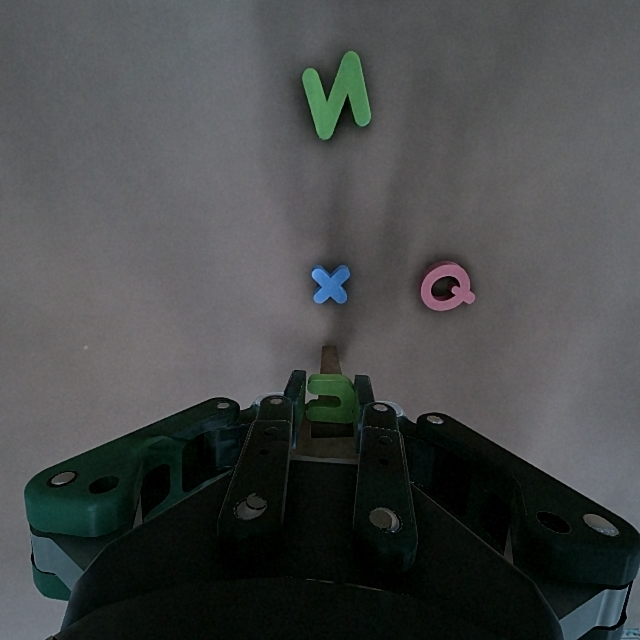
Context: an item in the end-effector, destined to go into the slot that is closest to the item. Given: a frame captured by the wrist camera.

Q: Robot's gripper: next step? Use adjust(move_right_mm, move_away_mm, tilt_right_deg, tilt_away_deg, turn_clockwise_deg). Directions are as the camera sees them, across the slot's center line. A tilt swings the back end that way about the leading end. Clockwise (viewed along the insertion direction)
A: adjust(1.8, -3.2, -1, -14, -3)
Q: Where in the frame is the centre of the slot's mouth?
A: (334, 430)
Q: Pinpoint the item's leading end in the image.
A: (331, 419)
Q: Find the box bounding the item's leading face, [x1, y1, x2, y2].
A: [309, 414, 352, 423]
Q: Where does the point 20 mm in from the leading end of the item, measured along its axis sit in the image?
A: (331, 383)
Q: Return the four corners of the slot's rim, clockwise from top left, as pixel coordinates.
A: (310, 424), (358, 423), (360, 436), (310, 438)
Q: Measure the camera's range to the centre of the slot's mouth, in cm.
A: 17.3 cm
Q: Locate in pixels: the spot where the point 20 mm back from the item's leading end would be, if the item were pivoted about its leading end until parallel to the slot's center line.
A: (330, 388)
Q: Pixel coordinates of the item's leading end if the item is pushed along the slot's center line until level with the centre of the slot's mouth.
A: (331, 425)
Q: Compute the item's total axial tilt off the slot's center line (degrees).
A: 14°
